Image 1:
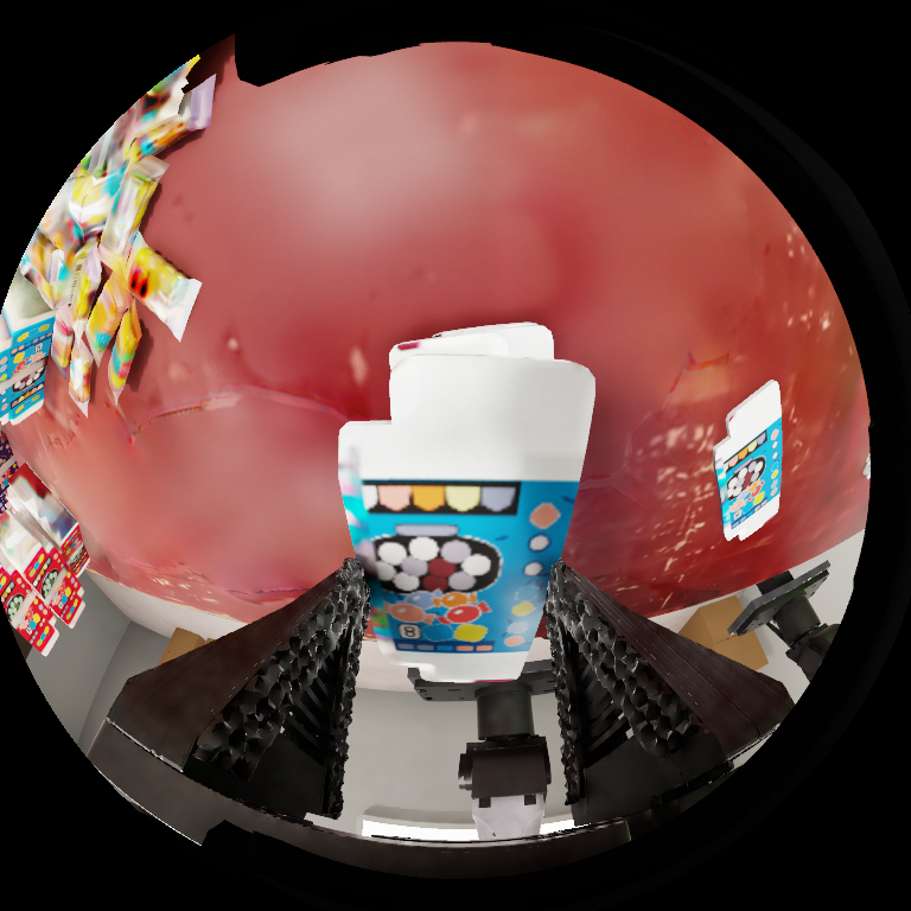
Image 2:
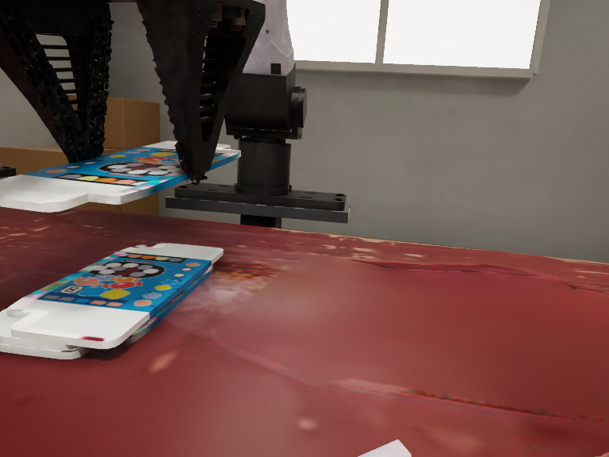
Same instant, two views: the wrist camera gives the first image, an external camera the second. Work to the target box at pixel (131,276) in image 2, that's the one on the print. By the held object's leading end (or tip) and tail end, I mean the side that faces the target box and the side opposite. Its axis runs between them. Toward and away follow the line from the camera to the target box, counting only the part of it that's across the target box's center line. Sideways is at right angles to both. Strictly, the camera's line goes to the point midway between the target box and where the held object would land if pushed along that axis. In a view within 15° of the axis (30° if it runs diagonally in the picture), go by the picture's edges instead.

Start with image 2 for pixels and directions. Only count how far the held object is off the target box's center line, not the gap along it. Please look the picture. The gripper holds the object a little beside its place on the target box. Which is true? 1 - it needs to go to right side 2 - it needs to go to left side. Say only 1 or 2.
2
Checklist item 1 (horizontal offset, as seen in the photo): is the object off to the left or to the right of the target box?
Right
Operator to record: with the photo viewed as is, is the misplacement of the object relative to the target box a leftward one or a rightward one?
Rightward
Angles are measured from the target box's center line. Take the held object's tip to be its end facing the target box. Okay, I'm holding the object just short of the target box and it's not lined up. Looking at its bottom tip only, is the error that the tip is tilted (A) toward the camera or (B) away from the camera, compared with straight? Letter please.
B
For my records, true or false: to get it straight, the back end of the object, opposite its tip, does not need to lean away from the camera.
False
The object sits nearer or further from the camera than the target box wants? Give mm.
Nearer, 11.8 mm.
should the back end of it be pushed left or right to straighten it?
right
